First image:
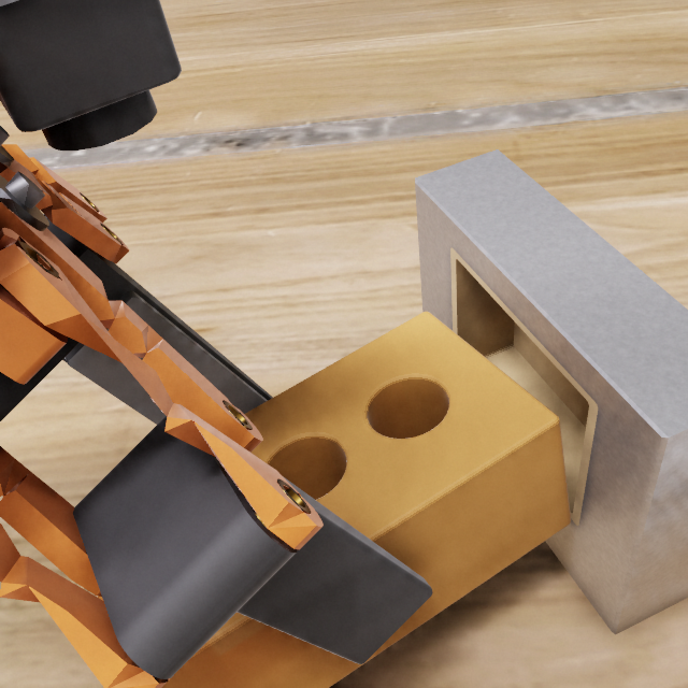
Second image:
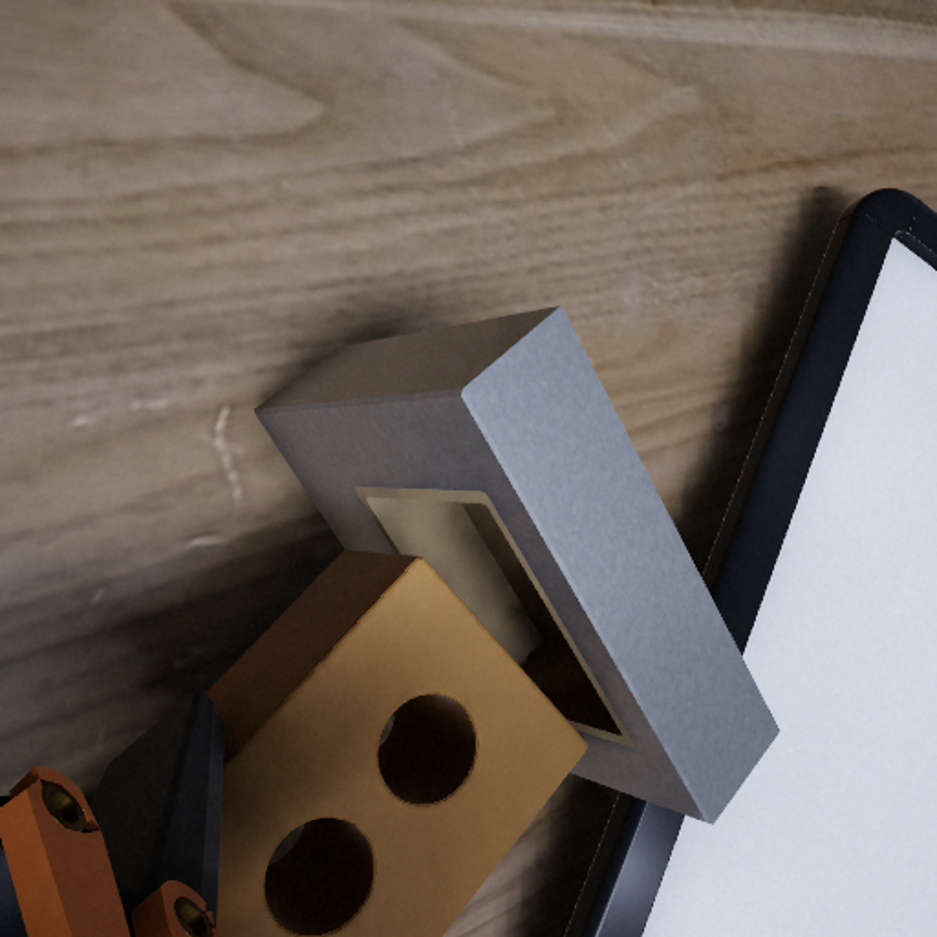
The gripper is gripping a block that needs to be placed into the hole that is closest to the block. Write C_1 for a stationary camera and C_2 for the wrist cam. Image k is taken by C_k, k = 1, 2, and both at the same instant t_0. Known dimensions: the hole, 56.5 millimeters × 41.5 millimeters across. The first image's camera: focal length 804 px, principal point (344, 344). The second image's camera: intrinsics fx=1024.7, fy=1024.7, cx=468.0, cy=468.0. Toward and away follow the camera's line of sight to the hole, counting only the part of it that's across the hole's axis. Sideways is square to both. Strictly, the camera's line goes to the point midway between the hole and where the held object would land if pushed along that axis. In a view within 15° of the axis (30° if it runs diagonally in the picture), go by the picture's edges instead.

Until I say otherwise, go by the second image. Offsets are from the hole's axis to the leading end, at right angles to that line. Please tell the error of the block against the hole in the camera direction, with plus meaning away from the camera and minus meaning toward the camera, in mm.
+5.3 mm

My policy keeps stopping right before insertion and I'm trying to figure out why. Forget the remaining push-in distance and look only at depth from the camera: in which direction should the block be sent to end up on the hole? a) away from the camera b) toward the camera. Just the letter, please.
b

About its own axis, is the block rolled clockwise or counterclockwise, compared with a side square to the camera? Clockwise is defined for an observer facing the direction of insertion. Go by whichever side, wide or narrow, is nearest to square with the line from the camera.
clockwise

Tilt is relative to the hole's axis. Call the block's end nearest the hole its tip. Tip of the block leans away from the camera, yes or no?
No

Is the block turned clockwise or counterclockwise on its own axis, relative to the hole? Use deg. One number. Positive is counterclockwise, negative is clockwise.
7.1

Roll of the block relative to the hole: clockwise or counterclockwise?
counterclockwise

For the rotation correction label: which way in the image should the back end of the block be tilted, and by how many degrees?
Left, 3.2°

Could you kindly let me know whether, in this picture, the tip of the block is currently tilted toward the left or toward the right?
The tip is tilted toward the left.
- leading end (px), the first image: (497, 411)
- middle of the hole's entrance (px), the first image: (512, 383)
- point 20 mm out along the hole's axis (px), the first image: (442, 412)
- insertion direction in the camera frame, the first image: [0.91, -0.35, 0.21]
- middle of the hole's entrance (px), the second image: (489, 612)
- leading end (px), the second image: (464, 641)
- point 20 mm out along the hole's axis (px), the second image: (421, 682)
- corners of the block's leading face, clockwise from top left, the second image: (346, 545), (421, 552), (592, 746), (497, 711)
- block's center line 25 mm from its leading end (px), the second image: (380, 737)
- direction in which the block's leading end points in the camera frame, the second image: [0.64, -0.68, 0.36]
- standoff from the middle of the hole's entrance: 6.1 mm
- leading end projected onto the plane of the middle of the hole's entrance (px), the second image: (483, 621)
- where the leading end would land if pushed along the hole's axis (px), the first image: (518, 402)
